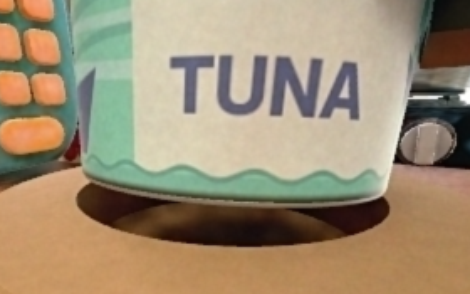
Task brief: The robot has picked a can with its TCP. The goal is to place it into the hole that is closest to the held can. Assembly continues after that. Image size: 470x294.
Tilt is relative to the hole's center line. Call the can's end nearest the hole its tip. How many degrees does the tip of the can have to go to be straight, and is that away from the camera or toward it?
3°, away from the camera
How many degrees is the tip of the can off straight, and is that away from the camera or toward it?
3°, toward the camera
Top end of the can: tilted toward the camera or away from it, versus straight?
Away
